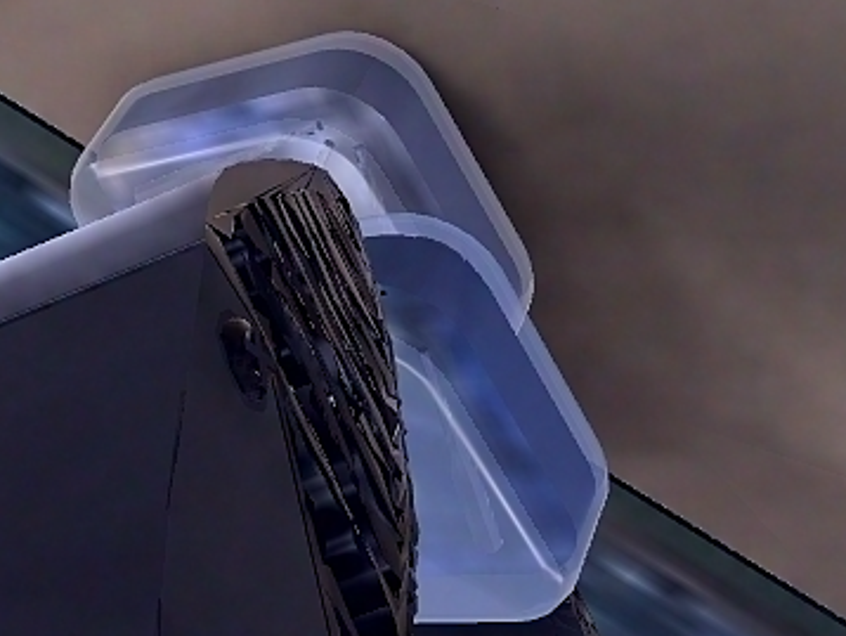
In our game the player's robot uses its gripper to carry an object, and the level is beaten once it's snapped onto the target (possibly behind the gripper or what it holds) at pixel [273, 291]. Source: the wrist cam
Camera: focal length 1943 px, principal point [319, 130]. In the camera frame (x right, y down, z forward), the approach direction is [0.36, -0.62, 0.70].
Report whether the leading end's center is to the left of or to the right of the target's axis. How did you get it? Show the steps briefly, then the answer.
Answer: Leading end at [382, 369], target at [273, 291]
Gap along the axis ≈ 5.9 mm
Pushed straight on, it lands at [404, 323]
Its miss has a component of 130.9 px right
Scale that way ≈ 10.99 px/mm
Offset = 130.9 / 10.99 = 11.9 mm
So: Right
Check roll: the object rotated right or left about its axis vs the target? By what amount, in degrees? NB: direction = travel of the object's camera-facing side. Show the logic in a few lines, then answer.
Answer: Across its leading end, its midline runs from [225, 385] to [558, 352]
Matched to the target, that would run from [227, 388] to [556, 349]
So it's rolled about 1° right
So: Right, 1°
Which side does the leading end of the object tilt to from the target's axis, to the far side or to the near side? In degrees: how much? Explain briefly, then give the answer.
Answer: Leading end at [382, 369]
10 mm back along its center line: [341, 453]
If it were straight, that would be at [342, 453]
The difference has a component of 0.8 px to the far side
At about 7.14 px/mm, that's 0.8 / 7.14 = 0.1 mm
Its back end leans asin(0.1 / 10) = 1° that way, so its leading end points to the near side
So: Near side, 1°
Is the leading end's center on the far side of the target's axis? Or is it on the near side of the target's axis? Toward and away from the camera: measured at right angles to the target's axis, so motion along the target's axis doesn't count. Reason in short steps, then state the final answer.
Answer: Leading end at [382, 369], target at [273, 291]
Gap along the axis ≈ 5.9 mm
Pushed straight on, it lands at [404, 323]
Its miss has a component of 32.4 px to the near side
Scale that way ≈ 7.12 px/mm
Offset = 32.4 / 7.12 = 4.6 mm
So: Near side
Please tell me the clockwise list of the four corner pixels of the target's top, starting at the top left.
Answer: [35, 179], [338, 111], [517, 407], [219, 440]
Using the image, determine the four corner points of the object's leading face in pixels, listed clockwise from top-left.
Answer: [131, 245], [469, 192], [638, 497], [311, 513]
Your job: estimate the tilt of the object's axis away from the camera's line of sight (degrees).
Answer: 51°
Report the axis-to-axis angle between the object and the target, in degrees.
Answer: 1°
